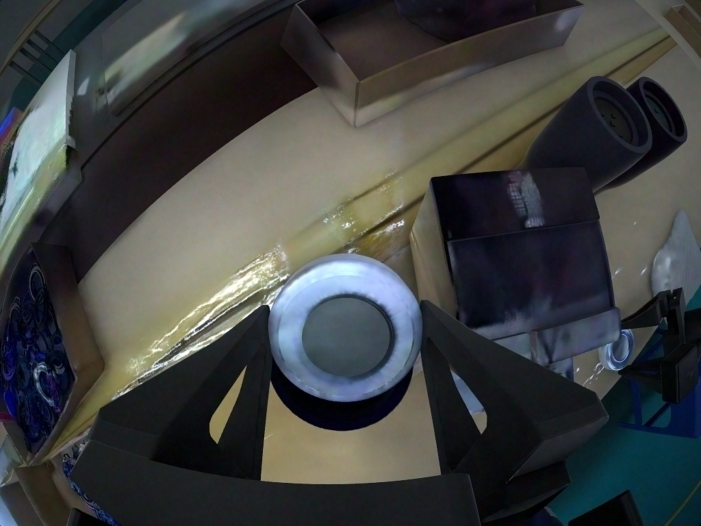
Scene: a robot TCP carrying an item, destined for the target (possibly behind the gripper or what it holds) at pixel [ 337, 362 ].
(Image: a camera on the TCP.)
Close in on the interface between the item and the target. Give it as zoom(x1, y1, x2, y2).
zoom(180, 130, 570, 520)
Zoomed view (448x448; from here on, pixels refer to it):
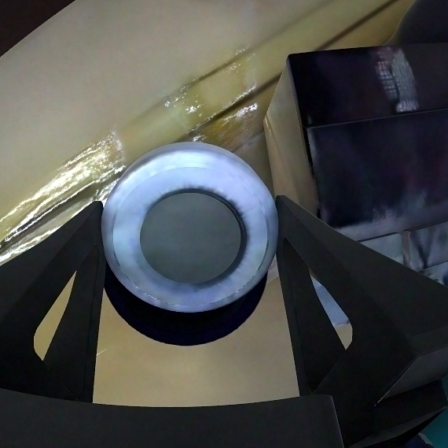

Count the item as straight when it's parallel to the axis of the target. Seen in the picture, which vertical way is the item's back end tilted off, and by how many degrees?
Down, 19°

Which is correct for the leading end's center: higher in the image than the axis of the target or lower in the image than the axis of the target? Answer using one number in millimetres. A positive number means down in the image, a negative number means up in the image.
-20.0

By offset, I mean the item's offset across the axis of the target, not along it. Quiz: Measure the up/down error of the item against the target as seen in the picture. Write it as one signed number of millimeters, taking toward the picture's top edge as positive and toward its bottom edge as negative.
+20.0 mm

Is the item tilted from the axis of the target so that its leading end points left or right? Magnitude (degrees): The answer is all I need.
left, 7°

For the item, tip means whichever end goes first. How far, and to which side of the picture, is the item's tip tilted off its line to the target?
7° to the left
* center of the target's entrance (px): [180, 267]
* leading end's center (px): [189, 223]
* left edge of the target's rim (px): [111, 264]
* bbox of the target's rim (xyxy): [112, 195, 253, 334]
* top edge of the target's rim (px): [180, 195]
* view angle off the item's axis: 23°
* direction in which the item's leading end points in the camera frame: [-0.03, -0.19, 0.98]
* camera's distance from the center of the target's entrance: 15.0 cm

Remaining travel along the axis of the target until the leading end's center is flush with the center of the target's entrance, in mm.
Can't tell exactly when looking along the axis: about 13 to 29 mm. A look from the side would settle it.
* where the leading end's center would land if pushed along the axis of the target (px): [195, 221]
